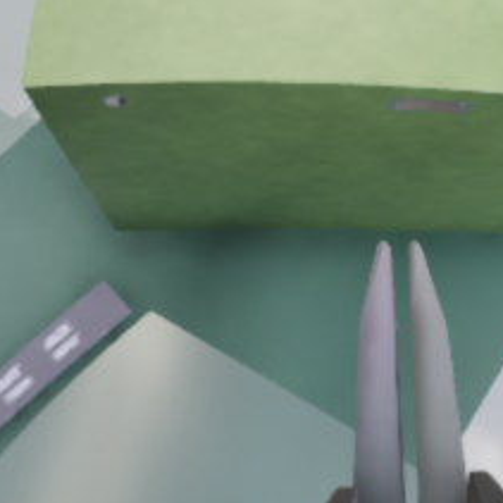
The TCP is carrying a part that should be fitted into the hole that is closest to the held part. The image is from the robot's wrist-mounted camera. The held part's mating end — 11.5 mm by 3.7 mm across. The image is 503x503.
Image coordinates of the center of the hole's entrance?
(430, 105)

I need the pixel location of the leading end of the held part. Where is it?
(398, 239)

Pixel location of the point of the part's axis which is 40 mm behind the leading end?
(409, 476)

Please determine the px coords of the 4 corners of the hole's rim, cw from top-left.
(399, 98), (466, 102), (459, 112), (394, 109)

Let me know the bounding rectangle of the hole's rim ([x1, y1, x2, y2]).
[394, 98, 466, 112]

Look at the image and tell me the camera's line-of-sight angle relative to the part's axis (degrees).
74°

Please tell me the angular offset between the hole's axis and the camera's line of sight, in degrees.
65°

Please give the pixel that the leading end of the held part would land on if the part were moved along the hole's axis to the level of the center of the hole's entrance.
(392, 107)

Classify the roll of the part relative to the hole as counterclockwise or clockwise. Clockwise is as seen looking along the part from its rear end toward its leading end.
Counterclockwise

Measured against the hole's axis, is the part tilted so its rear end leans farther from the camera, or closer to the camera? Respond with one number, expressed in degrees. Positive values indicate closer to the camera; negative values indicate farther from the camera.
2

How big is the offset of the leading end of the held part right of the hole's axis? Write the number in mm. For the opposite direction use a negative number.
-6.7

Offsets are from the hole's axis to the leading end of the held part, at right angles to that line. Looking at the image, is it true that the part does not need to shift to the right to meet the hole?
No
